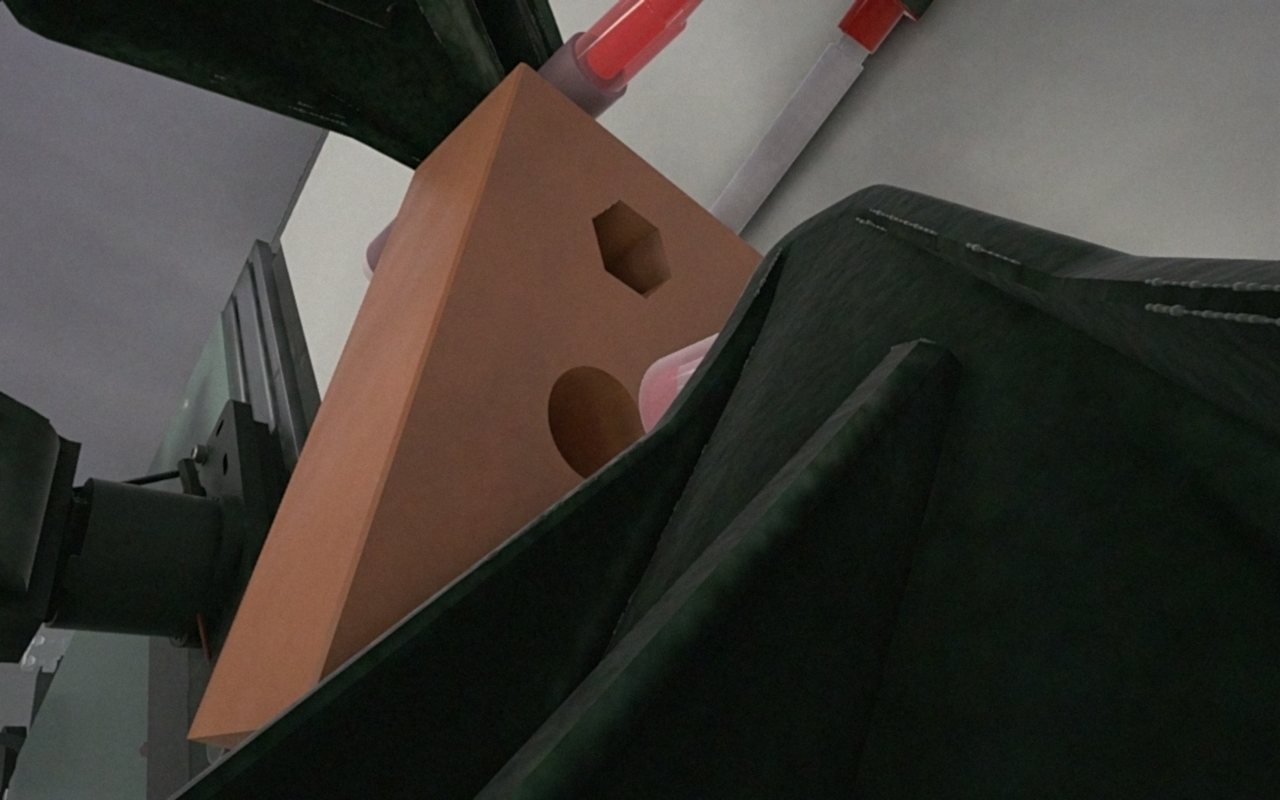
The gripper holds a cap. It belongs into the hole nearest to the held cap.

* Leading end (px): (684, 414)
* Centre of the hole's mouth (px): (598, 424)
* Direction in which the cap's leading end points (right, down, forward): [-0.64, 0.27, 0.72]
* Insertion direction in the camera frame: [-0.67, 0.31, 0.68]
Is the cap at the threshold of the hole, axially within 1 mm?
No
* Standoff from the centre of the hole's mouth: 11.1 mm
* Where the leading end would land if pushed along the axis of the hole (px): (621, 441)
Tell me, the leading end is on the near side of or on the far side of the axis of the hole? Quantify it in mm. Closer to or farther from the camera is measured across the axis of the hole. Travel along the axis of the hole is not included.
2.4 mm to the far side
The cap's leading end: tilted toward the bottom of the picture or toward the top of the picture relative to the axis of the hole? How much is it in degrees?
1° up
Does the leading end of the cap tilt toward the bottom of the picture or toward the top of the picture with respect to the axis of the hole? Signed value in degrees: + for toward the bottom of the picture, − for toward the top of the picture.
-1
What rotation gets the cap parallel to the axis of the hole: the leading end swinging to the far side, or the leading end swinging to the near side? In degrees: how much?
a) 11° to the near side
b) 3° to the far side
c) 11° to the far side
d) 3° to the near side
d
